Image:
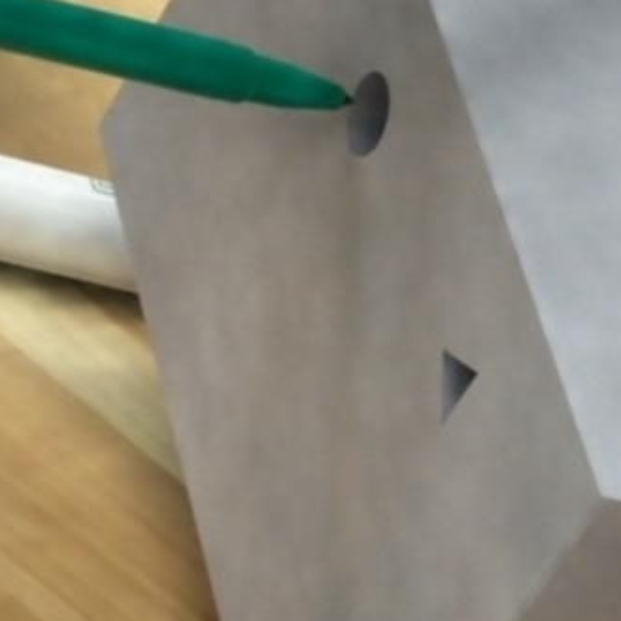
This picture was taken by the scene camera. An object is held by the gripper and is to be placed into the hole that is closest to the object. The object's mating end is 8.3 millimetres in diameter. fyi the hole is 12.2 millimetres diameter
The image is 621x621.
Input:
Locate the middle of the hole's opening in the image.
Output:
(368, 114)
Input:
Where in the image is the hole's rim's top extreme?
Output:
(376, 71)
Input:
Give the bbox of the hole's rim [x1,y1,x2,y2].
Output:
[347, 71, 389, 157]
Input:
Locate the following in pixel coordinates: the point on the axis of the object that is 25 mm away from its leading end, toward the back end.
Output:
(220, 70)
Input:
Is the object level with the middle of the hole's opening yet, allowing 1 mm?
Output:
yes
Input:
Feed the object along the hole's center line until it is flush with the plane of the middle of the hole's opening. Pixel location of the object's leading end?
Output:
(354, 102)
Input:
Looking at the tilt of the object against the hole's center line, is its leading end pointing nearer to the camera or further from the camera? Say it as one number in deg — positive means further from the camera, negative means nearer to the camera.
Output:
14.4
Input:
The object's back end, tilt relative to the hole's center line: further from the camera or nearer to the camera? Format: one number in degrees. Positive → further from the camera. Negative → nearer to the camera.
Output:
-14.4
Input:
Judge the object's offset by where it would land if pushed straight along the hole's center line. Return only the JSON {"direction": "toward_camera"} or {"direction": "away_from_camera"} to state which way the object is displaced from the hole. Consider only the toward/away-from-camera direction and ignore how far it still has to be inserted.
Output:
{"direction": "away_from_camera"}
